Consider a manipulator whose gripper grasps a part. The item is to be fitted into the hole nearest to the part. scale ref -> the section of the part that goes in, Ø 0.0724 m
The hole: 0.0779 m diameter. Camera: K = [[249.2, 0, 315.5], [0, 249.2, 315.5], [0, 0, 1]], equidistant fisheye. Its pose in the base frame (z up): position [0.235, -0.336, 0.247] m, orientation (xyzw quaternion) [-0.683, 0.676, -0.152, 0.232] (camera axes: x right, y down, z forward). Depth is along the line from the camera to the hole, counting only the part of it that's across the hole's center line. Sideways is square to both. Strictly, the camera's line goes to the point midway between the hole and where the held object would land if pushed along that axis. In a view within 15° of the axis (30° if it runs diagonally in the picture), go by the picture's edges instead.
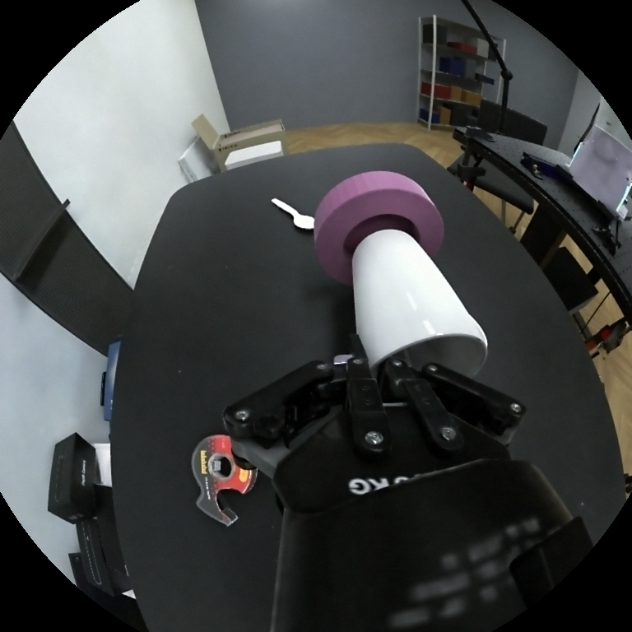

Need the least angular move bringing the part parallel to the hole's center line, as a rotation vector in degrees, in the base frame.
[1, -12, 2]
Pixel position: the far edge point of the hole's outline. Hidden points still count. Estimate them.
(390, 270)
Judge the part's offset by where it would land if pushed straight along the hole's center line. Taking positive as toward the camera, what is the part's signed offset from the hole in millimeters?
-10 mm
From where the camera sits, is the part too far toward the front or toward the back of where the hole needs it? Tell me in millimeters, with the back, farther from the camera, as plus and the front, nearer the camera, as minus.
+10 mm
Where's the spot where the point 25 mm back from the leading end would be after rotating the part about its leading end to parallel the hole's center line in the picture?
(393, 279)
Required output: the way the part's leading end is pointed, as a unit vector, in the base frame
[0.98, 0.07, -0.21]
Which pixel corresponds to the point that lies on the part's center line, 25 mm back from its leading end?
(392, 275)
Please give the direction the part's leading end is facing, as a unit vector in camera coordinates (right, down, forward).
[-0.01, -0.72, 0.69]
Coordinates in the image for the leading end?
(386, 260)
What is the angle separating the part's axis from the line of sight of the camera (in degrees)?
36 degrees
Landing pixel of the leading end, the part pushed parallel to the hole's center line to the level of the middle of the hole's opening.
(384, 253)
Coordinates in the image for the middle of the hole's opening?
(382, 246)
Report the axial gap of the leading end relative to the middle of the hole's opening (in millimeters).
9 mm
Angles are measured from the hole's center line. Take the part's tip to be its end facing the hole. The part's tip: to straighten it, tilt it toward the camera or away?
Toward, by 12°.
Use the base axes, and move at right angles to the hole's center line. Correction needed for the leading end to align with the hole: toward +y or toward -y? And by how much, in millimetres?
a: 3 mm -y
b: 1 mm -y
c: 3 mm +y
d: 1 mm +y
c
